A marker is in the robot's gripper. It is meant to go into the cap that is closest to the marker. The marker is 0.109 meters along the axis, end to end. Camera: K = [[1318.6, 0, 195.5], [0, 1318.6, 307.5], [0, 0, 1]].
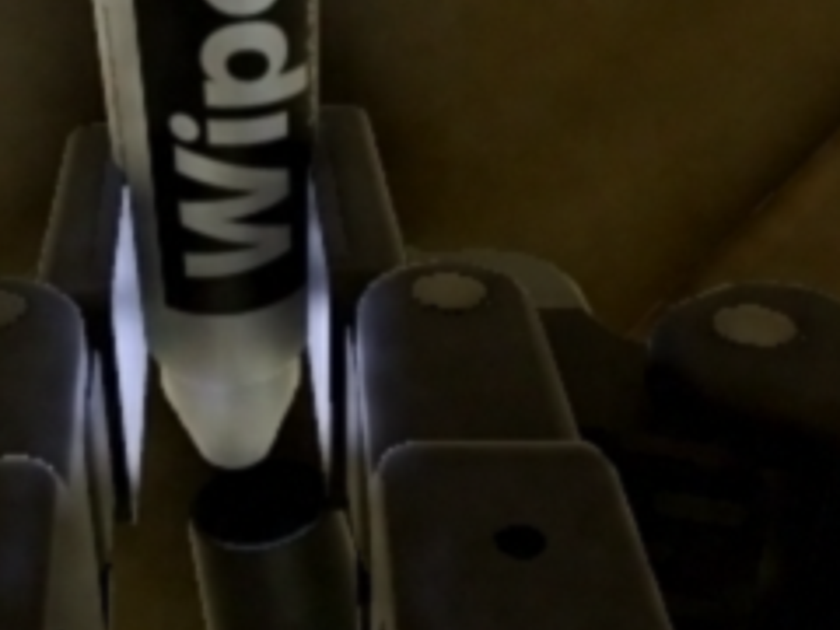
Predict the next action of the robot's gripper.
Tilt the marker's tail end 7° left and 11° away from the camera, pivoting on its leading end. Move the marker 1 mm right and 5 mm towards the camera. Then slide it straight in.
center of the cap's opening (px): (260, 499)
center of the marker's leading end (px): (234, 440)
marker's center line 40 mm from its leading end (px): (214, 135)
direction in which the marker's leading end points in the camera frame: [0.06, 0.75, 0.65]
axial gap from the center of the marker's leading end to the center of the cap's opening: 5 mm
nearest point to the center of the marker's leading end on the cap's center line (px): (252, 463)
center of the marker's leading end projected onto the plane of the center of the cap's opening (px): (243, 476)
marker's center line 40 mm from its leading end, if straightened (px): (153, 107)
